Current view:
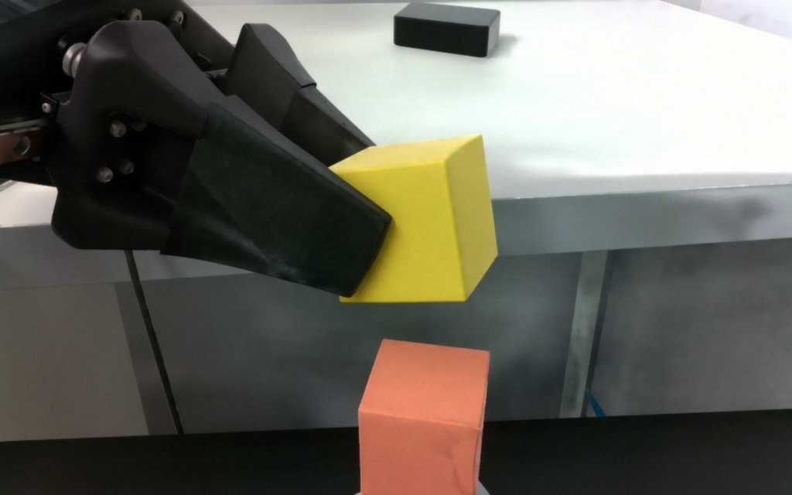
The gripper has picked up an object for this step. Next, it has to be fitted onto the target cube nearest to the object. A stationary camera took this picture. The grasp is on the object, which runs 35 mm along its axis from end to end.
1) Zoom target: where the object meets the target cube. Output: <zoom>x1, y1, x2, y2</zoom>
<zoom>190, 90, 580, 480</zoom>
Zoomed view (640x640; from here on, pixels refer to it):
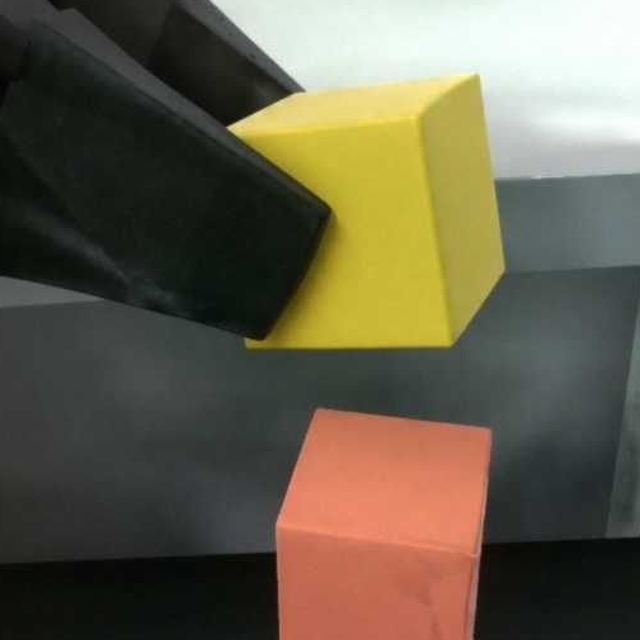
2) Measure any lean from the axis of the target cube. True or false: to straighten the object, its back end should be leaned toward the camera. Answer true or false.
true
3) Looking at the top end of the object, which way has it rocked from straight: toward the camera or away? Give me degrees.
Away from the camera, 12°
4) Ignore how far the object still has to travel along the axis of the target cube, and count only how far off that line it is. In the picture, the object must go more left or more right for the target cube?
More right
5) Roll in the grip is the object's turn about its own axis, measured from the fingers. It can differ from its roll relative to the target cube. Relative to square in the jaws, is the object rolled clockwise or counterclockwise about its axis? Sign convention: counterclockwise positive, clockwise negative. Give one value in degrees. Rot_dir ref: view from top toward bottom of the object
-7
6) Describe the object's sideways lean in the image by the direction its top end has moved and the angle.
Left, 10°
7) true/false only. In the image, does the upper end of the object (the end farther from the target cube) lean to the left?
true
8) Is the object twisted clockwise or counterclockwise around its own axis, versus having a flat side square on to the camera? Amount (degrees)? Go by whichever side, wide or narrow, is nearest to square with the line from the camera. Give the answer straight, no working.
clockwise, 22°
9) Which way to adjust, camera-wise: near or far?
Far.
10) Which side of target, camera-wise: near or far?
Near.
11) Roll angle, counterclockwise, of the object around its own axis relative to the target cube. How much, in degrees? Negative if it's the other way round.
-10
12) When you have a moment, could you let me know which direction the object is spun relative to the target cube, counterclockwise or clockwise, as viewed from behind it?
Clockwise
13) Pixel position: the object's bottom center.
(381, 309)
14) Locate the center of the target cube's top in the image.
(390, 472)
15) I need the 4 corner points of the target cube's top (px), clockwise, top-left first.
(314, 405), (493, 426), (480, 553), (273, 525)
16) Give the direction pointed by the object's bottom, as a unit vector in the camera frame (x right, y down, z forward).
[0.16, 0.95, 0.28]
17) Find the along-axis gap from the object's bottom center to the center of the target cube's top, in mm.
35.7 mm
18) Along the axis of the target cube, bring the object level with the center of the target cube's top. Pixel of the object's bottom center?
(376, 478)
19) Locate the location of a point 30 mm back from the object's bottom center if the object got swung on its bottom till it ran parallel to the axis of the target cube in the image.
(386, 140)
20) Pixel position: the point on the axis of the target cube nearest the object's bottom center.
(396, 304)
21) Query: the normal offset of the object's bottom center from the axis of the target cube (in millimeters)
3.0 mm
